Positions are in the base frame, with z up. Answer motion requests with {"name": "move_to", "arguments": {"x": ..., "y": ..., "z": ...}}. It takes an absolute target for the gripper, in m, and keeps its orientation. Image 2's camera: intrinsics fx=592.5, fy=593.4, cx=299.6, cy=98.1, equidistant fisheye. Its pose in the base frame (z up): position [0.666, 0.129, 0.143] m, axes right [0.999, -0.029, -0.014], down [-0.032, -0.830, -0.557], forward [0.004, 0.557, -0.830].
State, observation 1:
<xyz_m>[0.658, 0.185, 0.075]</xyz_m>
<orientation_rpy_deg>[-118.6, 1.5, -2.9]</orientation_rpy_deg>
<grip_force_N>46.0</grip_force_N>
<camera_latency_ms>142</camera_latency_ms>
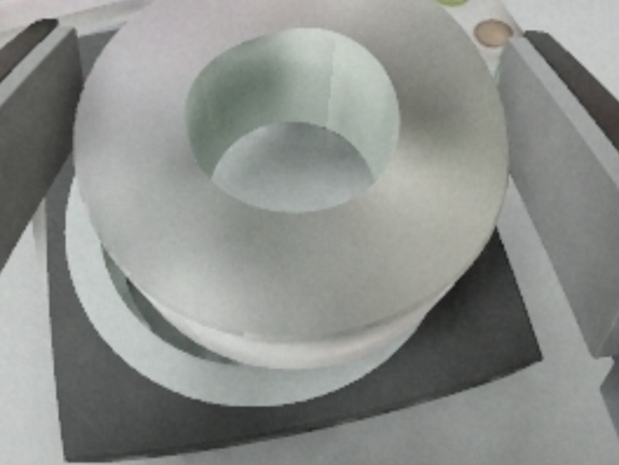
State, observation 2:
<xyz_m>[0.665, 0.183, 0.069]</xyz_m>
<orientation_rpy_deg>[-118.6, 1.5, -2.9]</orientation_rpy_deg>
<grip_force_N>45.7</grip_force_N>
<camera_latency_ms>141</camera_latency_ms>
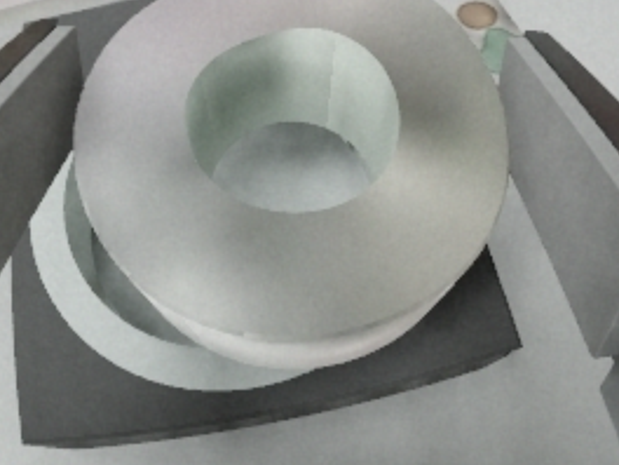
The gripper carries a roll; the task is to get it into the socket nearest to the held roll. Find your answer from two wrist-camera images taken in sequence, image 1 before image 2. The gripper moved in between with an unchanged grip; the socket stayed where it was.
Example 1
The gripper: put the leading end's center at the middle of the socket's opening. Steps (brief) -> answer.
Now at [0.665, 0.183, 0.069]
Move by [-0.015, 0.005, -0.006]
x: 0.665 - 0.015 = 0.650
y: 0.183 + 0.005 = 0.188
z: 0.069 - 0.006 = 0.063
Answer: {"name": "move_to", "arguments": {"x": 0.650, "y": 0.188, "z": 0.063}}
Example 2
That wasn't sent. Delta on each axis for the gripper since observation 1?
[0.007, -0.002, -0.006]
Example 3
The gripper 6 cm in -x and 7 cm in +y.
{"name": "move_to", "arguments": {"x": 0.605, "y": 0.253, "z": 0.069}}
